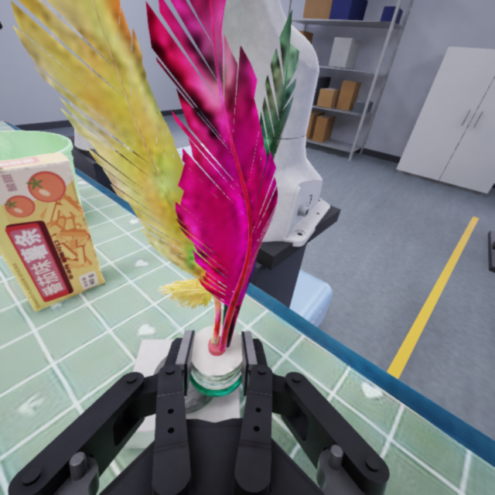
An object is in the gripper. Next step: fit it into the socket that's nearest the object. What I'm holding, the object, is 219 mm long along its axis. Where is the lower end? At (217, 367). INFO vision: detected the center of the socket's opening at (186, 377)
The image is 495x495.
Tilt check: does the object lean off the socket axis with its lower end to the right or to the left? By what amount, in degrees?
1 degree right
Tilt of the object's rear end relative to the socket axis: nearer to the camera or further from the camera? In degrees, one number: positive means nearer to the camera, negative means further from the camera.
1
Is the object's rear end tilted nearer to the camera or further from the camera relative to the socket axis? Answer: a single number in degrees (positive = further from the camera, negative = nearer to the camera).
-1
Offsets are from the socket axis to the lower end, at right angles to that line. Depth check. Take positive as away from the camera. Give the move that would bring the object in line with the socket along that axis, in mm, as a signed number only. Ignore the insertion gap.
+4.2
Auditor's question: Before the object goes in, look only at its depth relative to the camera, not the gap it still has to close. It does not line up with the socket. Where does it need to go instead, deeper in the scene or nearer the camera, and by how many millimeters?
Deeper in the scene, 4.2 mm
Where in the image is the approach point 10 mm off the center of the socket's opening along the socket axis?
(186, 370)
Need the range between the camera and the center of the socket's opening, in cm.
22.9 cm
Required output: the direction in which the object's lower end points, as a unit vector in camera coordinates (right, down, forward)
[-0.07, 0.80, 0.60]
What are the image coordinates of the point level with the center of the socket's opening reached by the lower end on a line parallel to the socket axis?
(216, 379)
